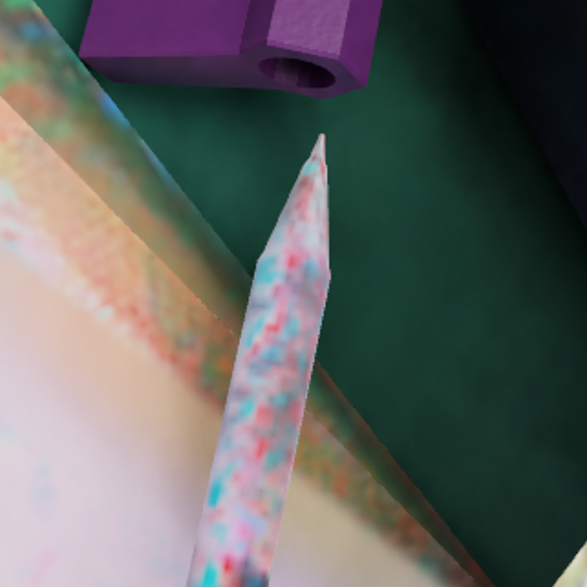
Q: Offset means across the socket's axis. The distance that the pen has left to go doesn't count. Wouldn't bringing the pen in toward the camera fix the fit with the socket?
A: No

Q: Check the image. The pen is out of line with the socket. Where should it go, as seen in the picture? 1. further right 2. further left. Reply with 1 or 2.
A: 2

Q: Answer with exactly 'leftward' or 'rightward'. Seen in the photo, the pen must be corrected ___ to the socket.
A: leftward
